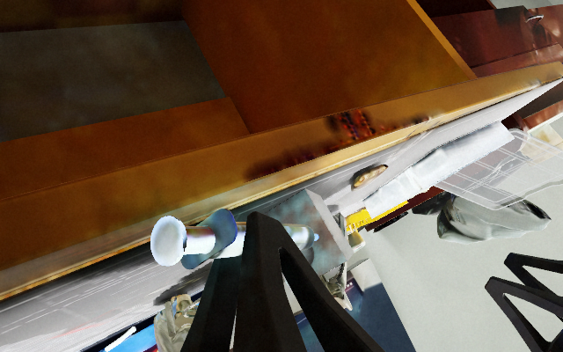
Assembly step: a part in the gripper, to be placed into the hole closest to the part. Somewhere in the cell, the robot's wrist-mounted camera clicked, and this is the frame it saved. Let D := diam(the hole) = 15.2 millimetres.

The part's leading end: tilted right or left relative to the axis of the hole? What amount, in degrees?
16 deg right

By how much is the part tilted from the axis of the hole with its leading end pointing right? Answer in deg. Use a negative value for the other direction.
16

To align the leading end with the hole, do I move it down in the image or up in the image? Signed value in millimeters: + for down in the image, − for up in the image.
9.0

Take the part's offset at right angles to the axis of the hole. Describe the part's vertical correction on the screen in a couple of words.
Move it down

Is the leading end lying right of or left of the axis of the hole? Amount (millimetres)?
9.7 mm right

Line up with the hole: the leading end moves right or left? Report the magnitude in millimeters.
9.7 mm left

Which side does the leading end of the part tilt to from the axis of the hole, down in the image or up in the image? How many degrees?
1 deg down
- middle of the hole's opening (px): [299, 254]
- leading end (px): [315, 236]
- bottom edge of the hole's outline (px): [299, 270]
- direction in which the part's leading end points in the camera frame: [0.54, 0.14, 0.83]
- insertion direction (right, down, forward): [0.27, 0.14, 0.95]
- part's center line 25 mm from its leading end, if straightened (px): [305, 239]
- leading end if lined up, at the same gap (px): [296, 255]
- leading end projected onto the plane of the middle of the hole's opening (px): [318, 236]
